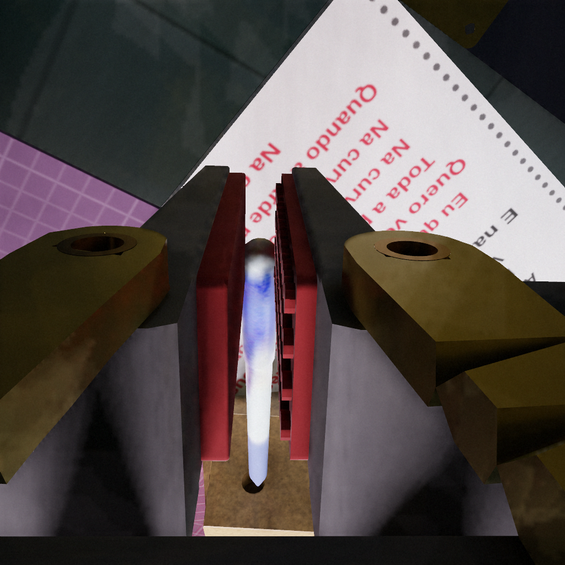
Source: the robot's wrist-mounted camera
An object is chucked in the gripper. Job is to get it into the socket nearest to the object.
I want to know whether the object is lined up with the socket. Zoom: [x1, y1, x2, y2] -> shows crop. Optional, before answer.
[200, 440, 300, 540]
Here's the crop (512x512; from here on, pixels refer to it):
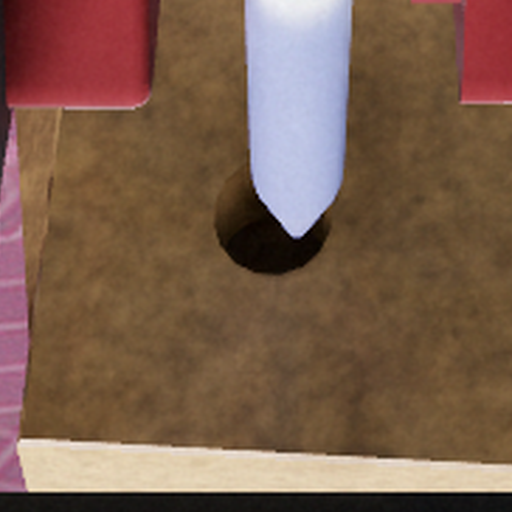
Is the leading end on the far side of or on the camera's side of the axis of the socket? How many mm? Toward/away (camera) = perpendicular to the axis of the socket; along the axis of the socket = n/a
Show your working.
Leading end at (297, 227), socket at (272, 215)
Gap along the axis ≈ 2.6 mm
Pushed straight in, it lands at (297, 238)
Its miss has a component of 23.7 px towards the camera
Scale that way ≈ 12.53 px/mm
Offset = 23.7 / 12.53 = 1.9 mm
Final answer: camera's side, 1.9 mm
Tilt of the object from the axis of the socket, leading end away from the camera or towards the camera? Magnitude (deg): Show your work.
If it were straight, the object would be seen about 19° from end-on
It's seen about 16° from end-on
Its tail end leans 19 - 16 = 3° towards the camera, so its leading end points away from the camera
Final answer: away, 3°
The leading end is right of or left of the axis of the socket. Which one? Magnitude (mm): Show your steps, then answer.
Leading end at (297, 227), socket at (272, 215)
Gap along the axis ≈ 2.6 mm
Pushed straight in, it lands at (297, 238)
Its miss has a component of 24.2 px right
Scale that way ≈ 12.54 px/mm
Offset = 24.2 / 12.54 = 1.9 mm
Final answer: right, 1.9 mm
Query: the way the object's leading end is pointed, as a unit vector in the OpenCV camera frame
[-0.04, 0.58, 0.81]
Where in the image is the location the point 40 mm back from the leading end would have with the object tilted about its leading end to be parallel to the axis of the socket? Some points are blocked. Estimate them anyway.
(298, 23)
